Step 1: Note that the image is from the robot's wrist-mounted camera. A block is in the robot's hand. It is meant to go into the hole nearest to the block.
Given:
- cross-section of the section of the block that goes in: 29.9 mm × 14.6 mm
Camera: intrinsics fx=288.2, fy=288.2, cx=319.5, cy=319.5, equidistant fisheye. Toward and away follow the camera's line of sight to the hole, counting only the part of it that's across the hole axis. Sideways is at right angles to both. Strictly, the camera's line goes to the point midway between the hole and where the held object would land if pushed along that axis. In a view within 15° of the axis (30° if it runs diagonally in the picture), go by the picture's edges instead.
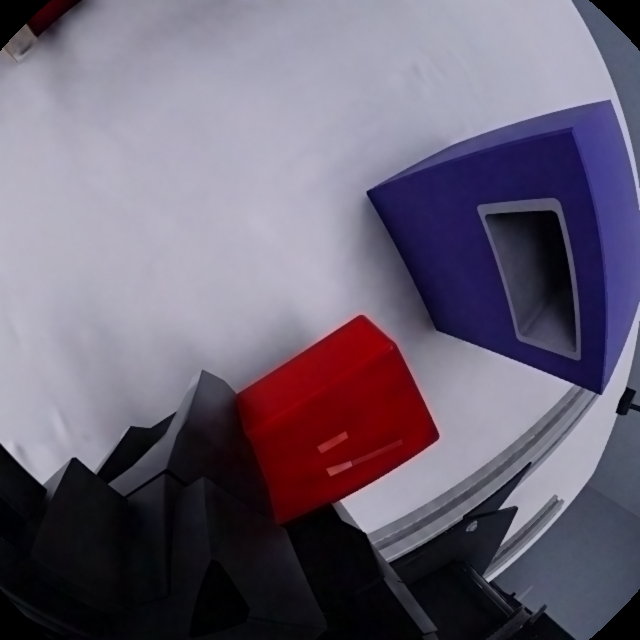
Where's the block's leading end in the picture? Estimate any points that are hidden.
(407, 378)
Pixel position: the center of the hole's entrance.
(537, 285)
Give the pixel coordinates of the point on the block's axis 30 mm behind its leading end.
(281, 454)
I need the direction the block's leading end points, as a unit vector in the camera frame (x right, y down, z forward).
[0.85, -0.53, 0.01]
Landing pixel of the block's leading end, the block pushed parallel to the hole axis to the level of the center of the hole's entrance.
(499, 288)
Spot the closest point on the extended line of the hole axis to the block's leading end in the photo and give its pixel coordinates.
(440, 393)
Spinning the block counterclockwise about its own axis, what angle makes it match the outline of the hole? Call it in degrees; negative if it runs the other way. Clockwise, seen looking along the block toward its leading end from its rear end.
3.7
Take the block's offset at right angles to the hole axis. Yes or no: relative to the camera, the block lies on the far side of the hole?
Yes
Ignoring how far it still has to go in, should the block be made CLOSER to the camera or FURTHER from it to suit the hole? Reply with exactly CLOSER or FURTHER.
CLOSER
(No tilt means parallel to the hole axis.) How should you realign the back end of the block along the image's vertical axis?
Tilt it down
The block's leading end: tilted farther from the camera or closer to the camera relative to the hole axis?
Closer
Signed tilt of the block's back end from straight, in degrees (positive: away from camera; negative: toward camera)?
+4.7°
